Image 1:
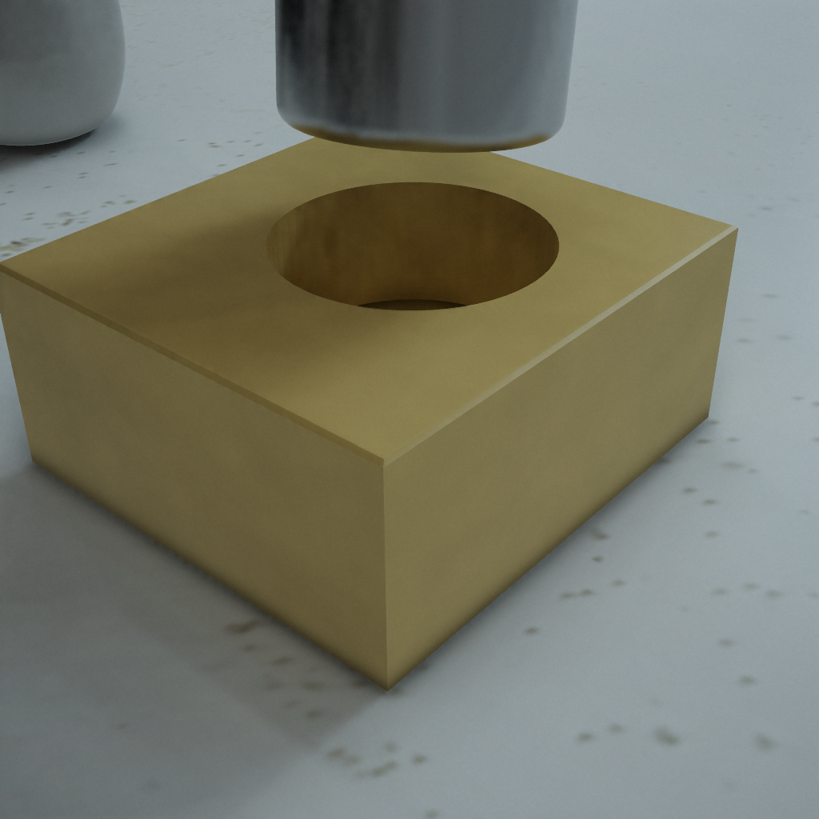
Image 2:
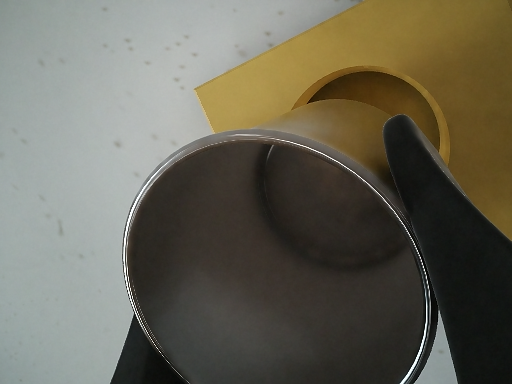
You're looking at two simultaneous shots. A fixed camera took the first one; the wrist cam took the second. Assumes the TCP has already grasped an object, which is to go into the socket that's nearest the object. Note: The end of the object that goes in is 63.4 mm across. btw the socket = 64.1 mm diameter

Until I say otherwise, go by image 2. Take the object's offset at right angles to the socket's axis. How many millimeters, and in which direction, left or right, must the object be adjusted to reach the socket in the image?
7 mm, right

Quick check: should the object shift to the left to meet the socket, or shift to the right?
It should shift to the right.

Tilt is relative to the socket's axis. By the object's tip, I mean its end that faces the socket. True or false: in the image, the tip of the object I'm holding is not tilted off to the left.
True

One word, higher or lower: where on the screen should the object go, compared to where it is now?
higher

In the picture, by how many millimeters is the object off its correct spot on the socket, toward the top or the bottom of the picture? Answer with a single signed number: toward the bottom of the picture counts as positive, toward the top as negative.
+11 mm

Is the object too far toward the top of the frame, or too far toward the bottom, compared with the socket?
Too far toward the bottom

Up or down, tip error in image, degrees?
Up 8°

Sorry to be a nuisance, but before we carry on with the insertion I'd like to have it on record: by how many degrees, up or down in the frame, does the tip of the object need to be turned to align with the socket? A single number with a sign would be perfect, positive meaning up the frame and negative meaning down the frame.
-8°

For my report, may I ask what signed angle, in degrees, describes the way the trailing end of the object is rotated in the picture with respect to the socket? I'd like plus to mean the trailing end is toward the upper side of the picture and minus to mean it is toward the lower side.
-8°
